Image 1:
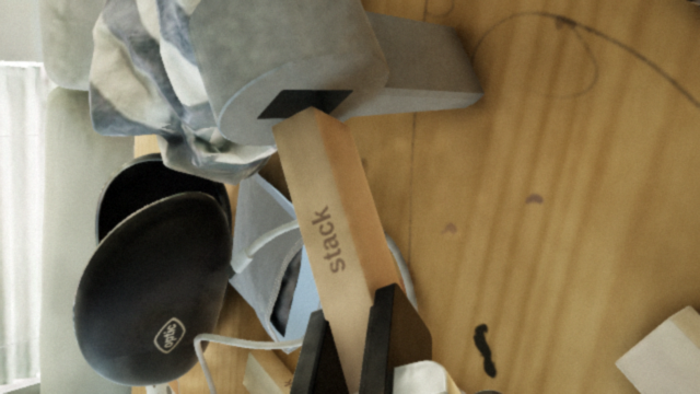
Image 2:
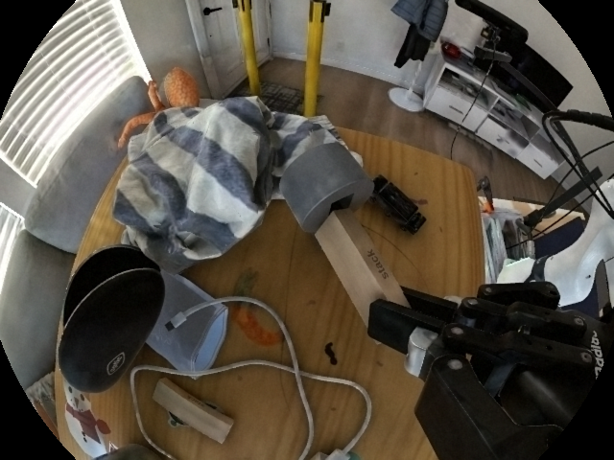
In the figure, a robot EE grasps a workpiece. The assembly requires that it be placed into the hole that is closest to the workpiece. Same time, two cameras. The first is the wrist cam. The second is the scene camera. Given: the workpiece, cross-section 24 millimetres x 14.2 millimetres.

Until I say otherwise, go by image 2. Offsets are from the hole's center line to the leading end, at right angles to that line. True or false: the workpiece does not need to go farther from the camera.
True

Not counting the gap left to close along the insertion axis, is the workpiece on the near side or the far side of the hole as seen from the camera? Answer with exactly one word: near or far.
far

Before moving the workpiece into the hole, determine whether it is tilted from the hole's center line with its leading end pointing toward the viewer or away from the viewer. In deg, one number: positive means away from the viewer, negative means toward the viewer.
4

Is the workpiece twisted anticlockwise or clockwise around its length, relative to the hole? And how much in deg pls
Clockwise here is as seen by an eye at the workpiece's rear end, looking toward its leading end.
clockwise, 27°

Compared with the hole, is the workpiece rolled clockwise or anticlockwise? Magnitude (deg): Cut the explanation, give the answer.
clockwise, 27°
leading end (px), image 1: [311, 125]
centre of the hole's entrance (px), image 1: [306, 104]
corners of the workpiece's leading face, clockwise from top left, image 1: [269, 126], [311, 104], [349, 125], [311, 143]
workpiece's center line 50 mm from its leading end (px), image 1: [361, 289]
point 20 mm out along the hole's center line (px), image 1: [330, 167]
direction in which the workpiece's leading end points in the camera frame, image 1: [-0.29, -0.92, 0.26]
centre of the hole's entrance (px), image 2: [339, 208]
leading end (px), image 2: [331, 221]
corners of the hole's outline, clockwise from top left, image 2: [331, 203], [354, 192], [346, 212], [326, 222]
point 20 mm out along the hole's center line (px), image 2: [358, 236]
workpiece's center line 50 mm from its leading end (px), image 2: [375, 294]
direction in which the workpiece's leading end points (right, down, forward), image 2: [-0.45, -0.81, 0.38]
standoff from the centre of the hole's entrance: 3.2 mm
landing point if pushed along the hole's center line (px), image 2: [328, 217]
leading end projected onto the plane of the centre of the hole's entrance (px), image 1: [308, 116]
